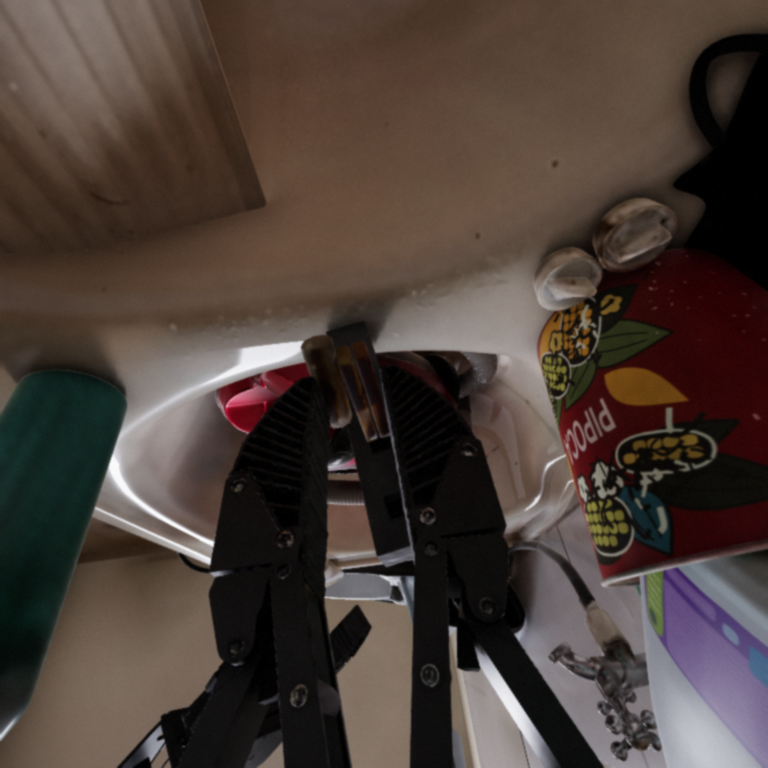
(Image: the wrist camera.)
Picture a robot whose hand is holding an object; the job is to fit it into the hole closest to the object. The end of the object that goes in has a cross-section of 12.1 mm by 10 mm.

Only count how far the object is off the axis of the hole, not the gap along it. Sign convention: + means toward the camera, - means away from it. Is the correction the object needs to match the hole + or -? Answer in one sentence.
The correction is -.
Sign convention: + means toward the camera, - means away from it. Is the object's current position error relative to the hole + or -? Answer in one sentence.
The error is +.
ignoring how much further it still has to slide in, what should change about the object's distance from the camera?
make it farther
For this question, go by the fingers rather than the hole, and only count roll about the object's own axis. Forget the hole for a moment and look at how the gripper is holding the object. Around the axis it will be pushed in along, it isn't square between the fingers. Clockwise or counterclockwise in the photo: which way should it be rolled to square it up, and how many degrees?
clockwise, 6.9 degrees
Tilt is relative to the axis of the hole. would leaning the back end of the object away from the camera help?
no
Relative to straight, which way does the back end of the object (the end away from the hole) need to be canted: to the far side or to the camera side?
Camera side
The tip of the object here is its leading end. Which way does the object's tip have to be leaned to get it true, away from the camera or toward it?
Away
